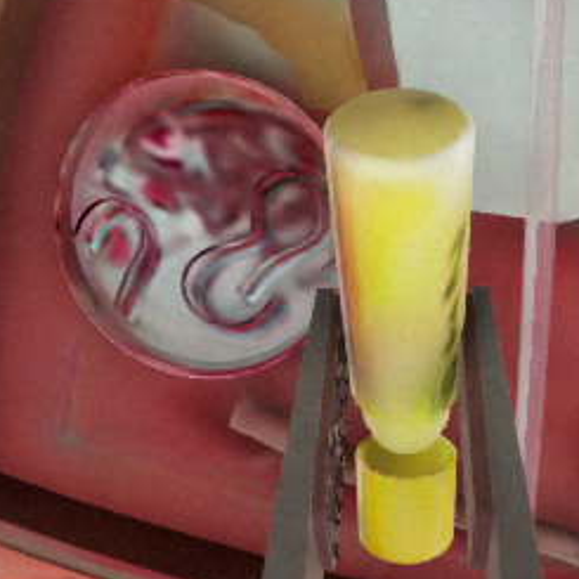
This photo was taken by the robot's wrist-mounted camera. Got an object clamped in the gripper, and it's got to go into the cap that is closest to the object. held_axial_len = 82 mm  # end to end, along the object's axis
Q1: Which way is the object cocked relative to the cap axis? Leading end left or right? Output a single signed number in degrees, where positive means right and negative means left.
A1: +1.2

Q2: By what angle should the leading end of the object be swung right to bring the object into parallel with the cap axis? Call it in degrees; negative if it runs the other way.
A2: -1.2

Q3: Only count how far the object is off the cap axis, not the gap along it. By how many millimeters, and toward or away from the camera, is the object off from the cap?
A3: 1.7 mm away from the camera.

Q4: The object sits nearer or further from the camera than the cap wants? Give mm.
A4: Further, 1.7 mm.

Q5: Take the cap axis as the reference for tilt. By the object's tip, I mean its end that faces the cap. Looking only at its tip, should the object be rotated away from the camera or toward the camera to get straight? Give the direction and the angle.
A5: Toward the camera, 26.0°

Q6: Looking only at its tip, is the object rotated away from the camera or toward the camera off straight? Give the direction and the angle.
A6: Away from the camera, 26.0°

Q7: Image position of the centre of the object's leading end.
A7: [406, 423]

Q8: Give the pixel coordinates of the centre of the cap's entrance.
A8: [406, 453]

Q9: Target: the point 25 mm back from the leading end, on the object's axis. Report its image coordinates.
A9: [404, 355]

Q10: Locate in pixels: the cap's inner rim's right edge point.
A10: [450, 453]

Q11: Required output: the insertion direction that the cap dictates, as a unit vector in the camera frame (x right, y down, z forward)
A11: [-0.02, 0.93, 0.37]

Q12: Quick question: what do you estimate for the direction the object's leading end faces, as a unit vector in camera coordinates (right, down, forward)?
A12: [-0.01, 0.67, 0.74]

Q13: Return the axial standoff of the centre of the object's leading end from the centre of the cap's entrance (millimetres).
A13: 7.3

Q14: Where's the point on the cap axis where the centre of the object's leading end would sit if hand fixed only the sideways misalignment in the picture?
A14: [406, 426]

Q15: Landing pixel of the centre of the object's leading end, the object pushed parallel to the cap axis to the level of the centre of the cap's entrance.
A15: [406, 449]
